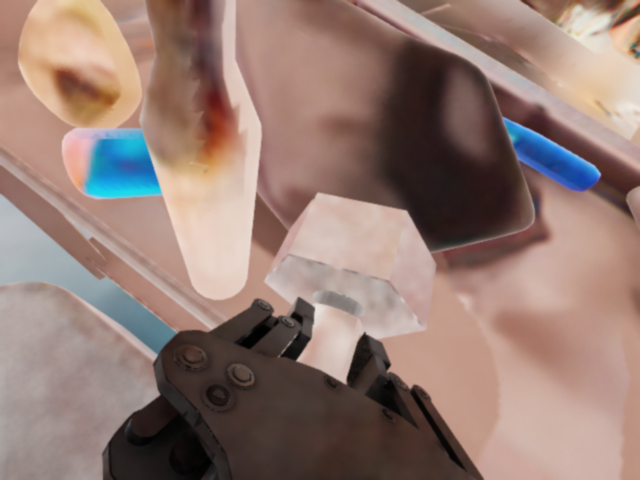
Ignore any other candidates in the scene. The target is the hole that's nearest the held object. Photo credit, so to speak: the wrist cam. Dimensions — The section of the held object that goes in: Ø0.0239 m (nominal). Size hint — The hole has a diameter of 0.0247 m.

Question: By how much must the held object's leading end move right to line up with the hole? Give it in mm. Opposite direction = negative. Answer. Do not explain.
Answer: 0
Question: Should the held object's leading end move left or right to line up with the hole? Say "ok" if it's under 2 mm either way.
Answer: ok
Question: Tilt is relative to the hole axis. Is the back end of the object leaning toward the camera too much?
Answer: No
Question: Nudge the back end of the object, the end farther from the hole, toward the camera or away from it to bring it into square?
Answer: Toward the camera
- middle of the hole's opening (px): (338, 304)
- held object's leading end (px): (336, 312)
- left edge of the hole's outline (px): (312, 295)
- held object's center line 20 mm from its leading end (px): (321, 358)
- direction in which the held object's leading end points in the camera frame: [0.34, -0.87, 0.35]
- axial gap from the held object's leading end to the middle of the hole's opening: 4 mm
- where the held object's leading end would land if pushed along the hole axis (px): (339, 304)
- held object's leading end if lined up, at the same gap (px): (335, 312)
